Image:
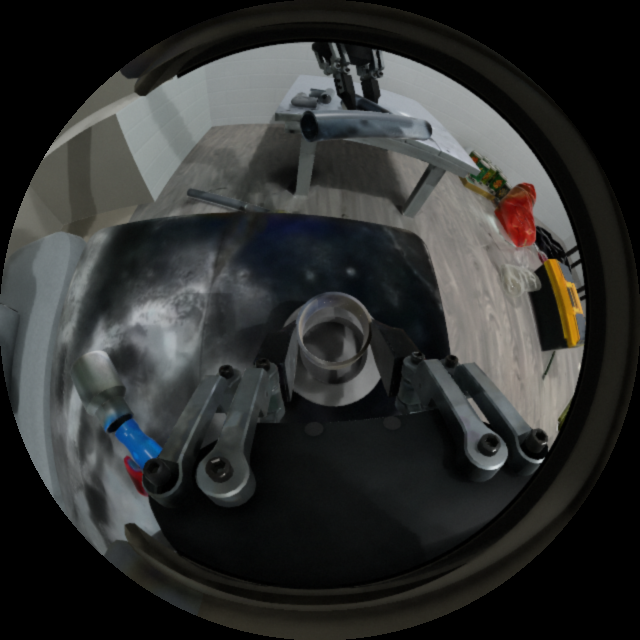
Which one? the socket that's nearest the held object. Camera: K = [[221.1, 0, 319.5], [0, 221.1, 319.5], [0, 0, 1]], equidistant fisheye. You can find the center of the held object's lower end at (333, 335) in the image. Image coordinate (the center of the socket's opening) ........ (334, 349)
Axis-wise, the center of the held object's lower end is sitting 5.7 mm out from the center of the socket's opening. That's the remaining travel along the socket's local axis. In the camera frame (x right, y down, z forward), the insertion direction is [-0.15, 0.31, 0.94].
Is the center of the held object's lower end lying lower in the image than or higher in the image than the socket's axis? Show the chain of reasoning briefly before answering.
Leading end at (333, 335), socket at (334, 349)
Gap along the axis ≈ 5.7 mm
Pushed straight in, it lands at (331, 337)
Its miss has a component of 11.5 px toward the top of the picture
Scale that way ≈ 1.47 px/mm
Offset = 11.5 / 1.47 = 7.8 mm
Answer: Higher
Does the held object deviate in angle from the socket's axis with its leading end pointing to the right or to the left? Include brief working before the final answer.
Leading end at (333, 335)
10 mm back along its center line: (333, 331)
If it were straight, that would be at (336, 331)
The difference has a component of 2.8 px to the left
At about 1.63 px/mm, that's 2.8 / 1.63 = 1.7 mm
Its tail end leans asin(1.7 / 10) = 10° that way, so its leading end points to the right
Answer: Right
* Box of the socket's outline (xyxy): [299, 316, 367, 384]
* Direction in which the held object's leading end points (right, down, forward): [0.03, 0.33, 0.95]
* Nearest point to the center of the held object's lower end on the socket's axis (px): (336, 347)
